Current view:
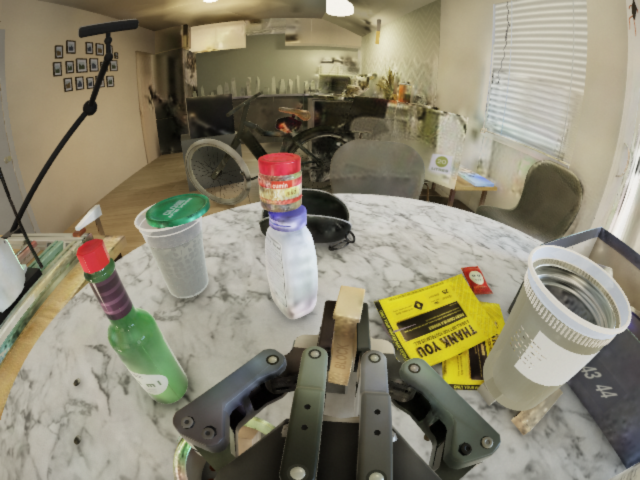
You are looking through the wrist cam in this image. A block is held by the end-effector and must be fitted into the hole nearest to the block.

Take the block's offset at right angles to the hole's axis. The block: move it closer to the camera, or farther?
Farther
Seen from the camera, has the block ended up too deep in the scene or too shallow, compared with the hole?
Too shallow
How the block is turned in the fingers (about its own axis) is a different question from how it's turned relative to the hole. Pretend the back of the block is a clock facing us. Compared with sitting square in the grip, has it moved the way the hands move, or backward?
It has moved the way the hands move, 8°.
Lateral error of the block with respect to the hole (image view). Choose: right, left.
Right
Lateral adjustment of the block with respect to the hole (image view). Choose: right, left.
Left
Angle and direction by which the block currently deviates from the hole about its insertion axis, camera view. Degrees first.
7° clockwise
